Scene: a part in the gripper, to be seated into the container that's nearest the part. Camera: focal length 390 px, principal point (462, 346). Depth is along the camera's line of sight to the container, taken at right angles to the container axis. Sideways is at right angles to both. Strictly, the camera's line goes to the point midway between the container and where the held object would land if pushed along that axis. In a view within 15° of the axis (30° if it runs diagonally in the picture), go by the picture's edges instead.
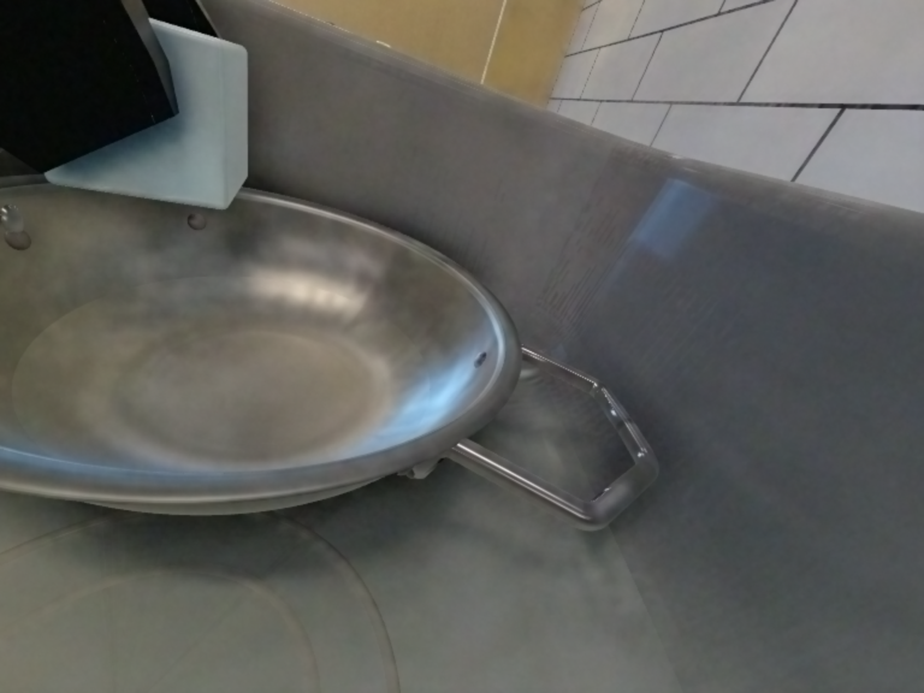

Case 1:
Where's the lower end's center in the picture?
(165, 181)
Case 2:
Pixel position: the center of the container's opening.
(273, 267)
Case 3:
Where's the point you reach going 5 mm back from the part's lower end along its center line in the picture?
(161, 151)
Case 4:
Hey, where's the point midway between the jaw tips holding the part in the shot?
(170, 132)
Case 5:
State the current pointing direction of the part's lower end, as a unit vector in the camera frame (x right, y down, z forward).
[-0.25, 0.83, 0.50]
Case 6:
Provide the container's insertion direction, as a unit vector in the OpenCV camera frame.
[-0.31, 0.81, 0.49]
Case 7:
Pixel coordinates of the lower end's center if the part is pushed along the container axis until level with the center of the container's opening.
(168, 225)
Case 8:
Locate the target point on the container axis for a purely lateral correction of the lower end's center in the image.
(276, 226)
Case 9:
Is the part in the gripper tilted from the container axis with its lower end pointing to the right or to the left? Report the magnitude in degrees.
3° right
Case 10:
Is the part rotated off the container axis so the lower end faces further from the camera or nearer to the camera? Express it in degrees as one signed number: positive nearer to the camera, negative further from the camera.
+2
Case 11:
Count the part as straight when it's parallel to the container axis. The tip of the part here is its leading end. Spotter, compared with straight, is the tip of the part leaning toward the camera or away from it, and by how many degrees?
Toward the camera, 2°
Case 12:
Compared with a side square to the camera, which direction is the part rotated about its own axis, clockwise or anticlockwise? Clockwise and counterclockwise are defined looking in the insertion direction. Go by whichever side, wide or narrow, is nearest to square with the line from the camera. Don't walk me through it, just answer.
clockwise
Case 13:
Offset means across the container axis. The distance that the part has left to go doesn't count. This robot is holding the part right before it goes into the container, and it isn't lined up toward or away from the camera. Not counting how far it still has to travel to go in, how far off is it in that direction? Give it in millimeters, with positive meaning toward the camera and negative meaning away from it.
-14 mm
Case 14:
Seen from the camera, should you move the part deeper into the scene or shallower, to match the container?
Shallower
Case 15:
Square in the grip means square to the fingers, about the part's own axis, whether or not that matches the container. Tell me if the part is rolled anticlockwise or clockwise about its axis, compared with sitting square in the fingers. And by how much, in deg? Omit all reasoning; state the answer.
5° clockwise
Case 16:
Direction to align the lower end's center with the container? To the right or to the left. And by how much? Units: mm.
17 mm right
